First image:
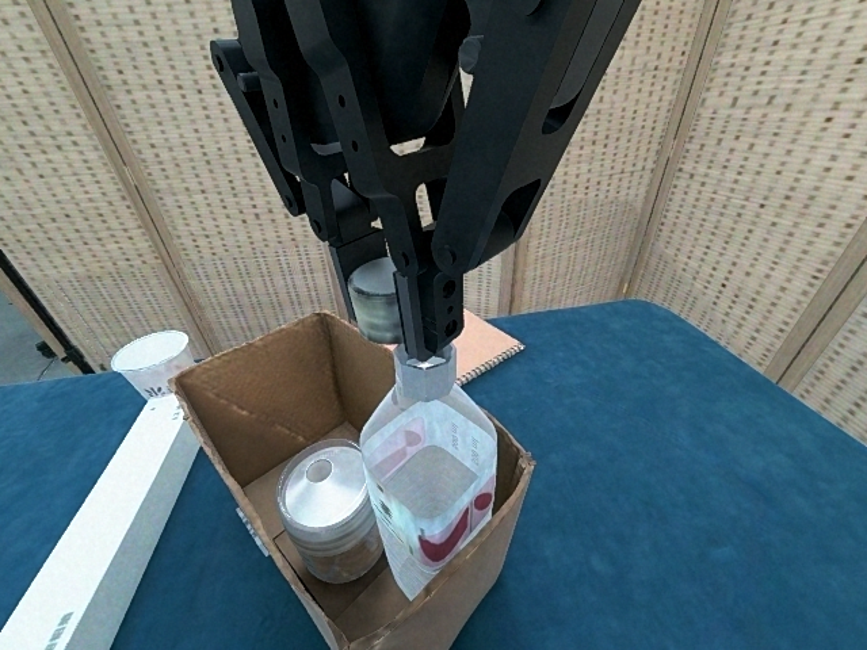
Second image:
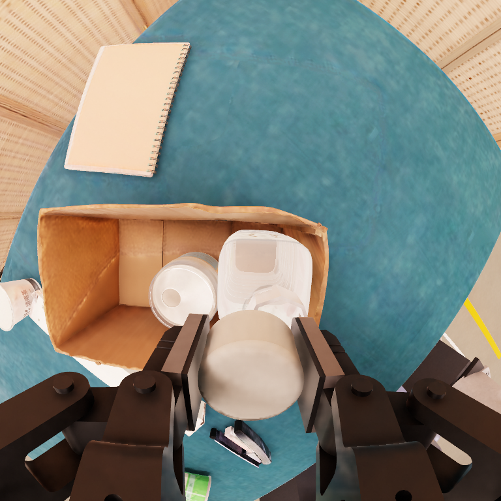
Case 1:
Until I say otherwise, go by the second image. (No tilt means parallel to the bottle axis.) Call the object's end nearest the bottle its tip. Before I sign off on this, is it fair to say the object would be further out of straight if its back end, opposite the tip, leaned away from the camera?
Yes
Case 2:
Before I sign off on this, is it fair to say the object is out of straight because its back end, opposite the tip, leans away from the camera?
Yes
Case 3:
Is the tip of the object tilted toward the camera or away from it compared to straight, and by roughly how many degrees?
Toward the camera, 4°
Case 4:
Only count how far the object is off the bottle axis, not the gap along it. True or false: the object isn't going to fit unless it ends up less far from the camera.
True
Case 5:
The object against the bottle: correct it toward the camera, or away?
toward the camera
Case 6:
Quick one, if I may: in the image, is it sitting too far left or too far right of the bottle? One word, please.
left
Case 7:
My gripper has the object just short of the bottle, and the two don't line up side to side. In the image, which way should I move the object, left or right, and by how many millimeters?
Right, 11.6 mm
